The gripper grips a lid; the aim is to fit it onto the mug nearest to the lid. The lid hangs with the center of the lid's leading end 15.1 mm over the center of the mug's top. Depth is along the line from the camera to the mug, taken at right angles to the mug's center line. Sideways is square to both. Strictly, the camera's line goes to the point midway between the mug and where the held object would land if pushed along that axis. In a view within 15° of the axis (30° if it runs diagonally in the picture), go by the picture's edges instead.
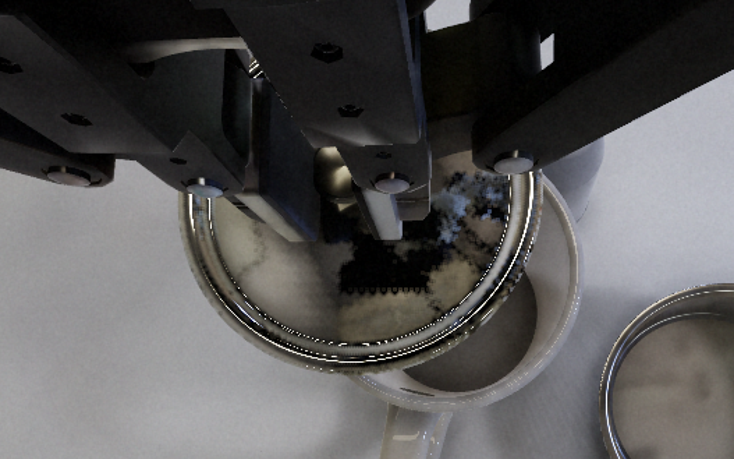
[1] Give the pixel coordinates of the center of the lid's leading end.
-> (357, 191)
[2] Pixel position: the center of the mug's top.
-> (437, 266)
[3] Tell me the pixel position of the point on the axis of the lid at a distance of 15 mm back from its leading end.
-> (346, 171)
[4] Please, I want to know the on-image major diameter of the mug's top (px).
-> 285 px
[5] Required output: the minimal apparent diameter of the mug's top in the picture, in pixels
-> 274 px
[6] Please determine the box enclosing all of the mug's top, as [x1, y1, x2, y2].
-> [302, 134, 585, 411]
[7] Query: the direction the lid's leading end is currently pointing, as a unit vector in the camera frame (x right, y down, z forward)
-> [0.08, 0.12, 0.99]
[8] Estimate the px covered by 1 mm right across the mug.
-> 3.5
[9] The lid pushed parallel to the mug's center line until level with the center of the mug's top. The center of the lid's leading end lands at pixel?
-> (370, 210)
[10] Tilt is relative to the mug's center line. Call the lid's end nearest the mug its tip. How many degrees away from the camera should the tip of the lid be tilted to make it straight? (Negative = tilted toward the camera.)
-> -5°
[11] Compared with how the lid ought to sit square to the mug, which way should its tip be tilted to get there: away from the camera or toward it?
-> Toward it
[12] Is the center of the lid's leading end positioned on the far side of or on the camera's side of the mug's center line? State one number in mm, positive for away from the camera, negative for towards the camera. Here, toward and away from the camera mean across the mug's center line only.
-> 25.3
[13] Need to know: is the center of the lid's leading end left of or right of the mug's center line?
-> left
